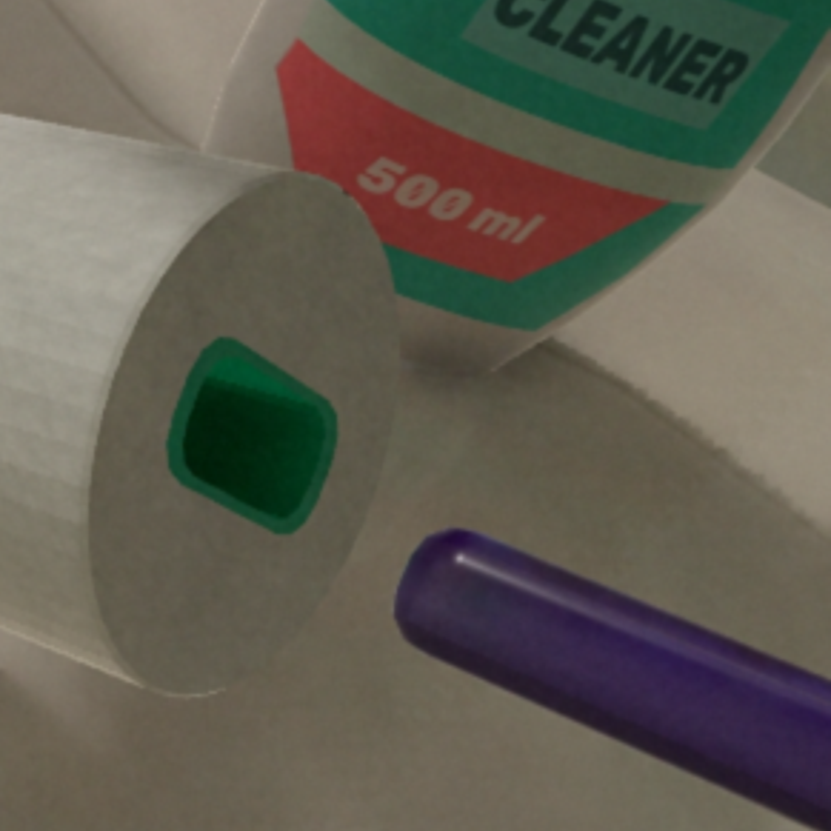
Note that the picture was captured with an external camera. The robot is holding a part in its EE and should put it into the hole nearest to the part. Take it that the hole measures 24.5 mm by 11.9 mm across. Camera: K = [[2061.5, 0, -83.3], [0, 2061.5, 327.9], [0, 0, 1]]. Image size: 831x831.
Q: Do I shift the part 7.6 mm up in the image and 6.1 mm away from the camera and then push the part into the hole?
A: No. Tilt the part's back end 6 degrees up in the image and 15 degrees toward the camera, pivoting on its leading end. Roll it 3 degrees clockwise, as seen from its back end. Then make that move, and slide it straight in.

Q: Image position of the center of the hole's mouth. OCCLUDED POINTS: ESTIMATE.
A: (257, 440)

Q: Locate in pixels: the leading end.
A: (418, 579)

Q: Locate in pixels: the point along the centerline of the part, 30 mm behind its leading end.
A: (770, 733)

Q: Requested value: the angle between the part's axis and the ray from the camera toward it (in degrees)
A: 78 degrees

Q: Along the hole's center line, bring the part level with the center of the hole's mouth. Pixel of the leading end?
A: (199, 506)
